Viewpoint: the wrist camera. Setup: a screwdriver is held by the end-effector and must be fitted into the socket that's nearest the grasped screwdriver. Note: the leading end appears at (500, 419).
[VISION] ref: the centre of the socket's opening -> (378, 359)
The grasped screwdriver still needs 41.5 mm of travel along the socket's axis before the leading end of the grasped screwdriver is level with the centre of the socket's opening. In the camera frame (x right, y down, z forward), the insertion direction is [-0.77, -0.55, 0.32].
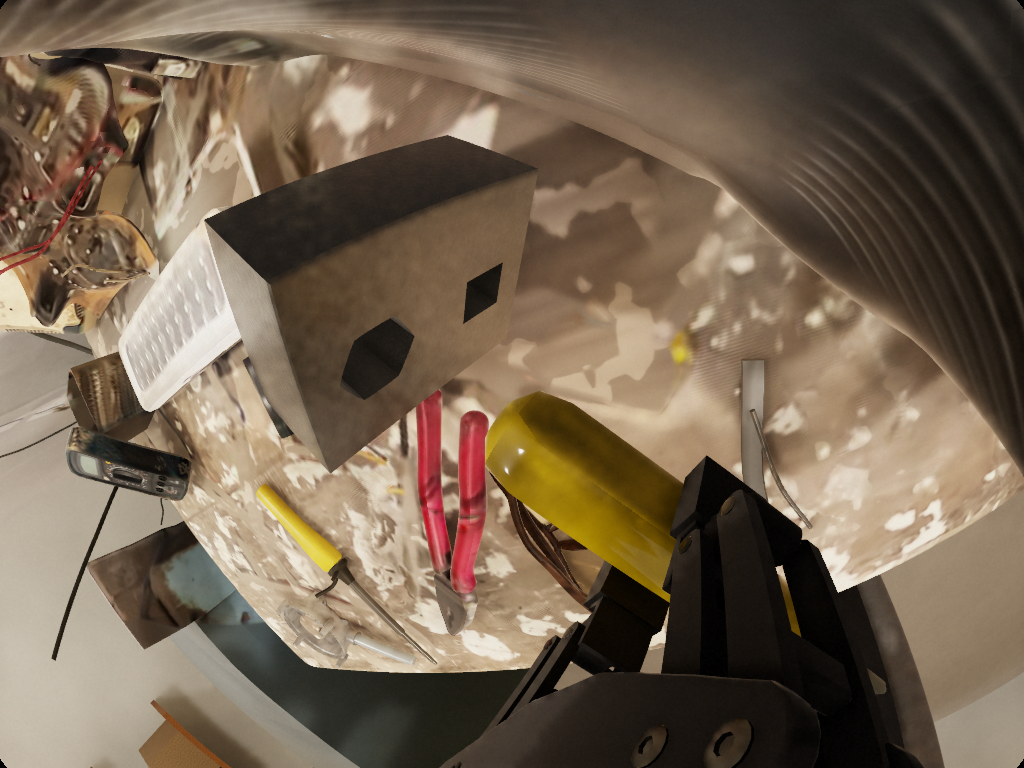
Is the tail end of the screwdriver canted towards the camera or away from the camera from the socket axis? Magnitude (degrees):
8 deg away
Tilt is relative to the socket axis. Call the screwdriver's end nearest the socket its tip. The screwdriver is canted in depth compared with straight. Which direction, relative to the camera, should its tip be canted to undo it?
Away from the camera
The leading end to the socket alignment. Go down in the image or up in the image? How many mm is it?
7.2 mm down
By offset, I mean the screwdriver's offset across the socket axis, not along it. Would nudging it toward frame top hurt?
Yes
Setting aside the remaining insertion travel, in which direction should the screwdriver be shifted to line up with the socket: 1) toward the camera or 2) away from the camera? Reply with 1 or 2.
2
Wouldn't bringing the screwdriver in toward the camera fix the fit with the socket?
No
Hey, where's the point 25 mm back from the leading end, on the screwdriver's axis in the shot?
(588, 483)
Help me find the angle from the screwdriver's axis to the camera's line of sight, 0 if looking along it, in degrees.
81
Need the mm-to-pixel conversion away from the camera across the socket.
2.0
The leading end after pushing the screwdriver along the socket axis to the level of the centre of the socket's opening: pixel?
(383, 330)
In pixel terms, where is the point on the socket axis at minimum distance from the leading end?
(488, 448)
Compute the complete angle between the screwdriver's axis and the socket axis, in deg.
8
